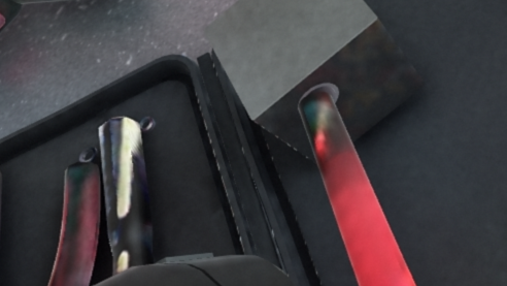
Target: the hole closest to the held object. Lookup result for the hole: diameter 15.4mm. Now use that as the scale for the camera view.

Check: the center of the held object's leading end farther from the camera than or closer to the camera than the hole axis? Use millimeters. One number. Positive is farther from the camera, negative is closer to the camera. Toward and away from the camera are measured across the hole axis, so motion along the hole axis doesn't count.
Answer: -17.7
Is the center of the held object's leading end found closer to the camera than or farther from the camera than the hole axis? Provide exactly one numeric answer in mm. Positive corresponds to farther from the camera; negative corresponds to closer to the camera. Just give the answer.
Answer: -17.7
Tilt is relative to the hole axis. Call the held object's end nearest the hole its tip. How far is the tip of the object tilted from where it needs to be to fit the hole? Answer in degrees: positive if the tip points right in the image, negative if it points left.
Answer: +9°
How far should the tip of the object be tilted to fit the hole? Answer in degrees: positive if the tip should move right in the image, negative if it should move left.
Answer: -9°
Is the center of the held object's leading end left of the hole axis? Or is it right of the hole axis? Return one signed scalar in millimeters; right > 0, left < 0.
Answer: -1.7
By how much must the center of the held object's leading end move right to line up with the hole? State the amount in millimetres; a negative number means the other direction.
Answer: +1.7
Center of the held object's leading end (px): (315,103)
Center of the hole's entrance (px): (318,100)
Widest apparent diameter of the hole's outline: 38 px
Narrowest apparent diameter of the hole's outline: 23 px
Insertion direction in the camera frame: [-0.47, -0.65, 0.59]
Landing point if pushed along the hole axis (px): (299,79)
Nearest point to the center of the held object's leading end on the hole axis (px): (333,123)
